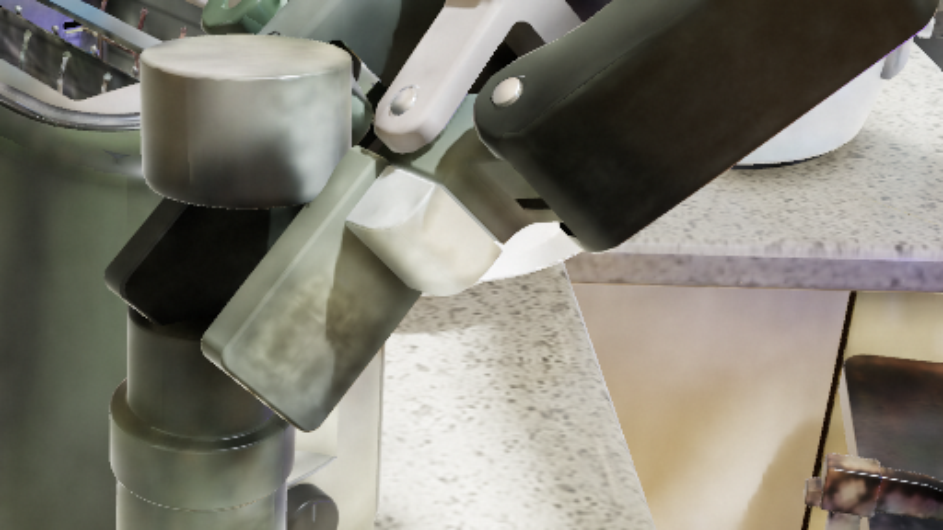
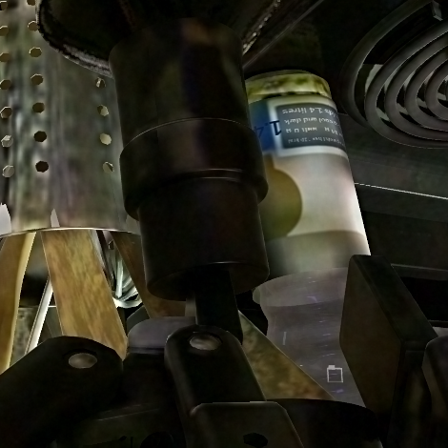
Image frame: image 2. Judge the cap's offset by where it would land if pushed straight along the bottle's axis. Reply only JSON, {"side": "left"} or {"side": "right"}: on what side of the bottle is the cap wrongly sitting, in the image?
{"side": "right"}
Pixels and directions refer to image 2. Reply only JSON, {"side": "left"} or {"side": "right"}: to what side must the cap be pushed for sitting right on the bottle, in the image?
{"side": "left"}
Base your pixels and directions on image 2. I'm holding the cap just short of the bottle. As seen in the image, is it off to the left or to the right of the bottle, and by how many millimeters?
To the right, 12.3 mm
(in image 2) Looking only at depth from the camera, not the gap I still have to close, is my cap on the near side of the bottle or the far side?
It's on the far side.
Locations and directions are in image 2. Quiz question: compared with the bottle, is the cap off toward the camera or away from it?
Away from it
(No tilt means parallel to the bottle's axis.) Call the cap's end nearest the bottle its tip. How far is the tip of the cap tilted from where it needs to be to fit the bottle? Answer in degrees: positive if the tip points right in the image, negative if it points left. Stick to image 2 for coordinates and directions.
+7.8°
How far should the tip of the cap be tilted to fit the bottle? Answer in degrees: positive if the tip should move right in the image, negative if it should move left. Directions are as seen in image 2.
-7.8°
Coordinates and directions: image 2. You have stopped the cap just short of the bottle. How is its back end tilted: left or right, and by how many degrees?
Left, 7.8°
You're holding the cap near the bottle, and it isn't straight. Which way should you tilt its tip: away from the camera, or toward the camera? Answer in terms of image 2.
toward
